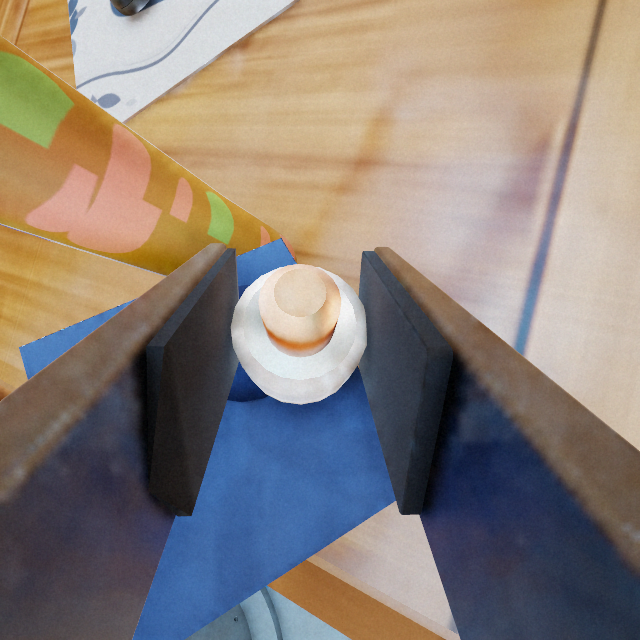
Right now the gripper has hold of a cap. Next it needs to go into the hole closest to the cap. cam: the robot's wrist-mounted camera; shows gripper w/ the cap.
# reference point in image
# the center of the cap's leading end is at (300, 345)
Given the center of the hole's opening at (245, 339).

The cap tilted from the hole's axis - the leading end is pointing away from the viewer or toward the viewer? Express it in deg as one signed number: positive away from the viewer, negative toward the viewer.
+2
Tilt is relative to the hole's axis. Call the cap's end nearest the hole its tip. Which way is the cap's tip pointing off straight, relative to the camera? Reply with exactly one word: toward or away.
away
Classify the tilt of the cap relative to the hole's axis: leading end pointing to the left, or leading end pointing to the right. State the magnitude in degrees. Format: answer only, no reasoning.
1° right
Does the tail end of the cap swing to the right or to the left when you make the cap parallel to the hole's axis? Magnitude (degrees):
1° right
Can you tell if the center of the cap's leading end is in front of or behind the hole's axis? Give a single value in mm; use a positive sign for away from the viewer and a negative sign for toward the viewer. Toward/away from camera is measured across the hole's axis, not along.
-8.3
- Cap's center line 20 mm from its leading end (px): (300, 321)
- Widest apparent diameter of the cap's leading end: 115 px
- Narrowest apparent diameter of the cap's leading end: 110 px
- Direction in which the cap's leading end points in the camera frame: [-0.05, 0.33, 0.94]
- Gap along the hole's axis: 10.1 mm
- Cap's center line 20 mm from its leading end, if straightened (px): (301, 318)
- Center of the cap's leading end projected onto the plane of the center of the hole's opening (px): (299, 356)
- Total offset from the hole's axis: 17.0 mm
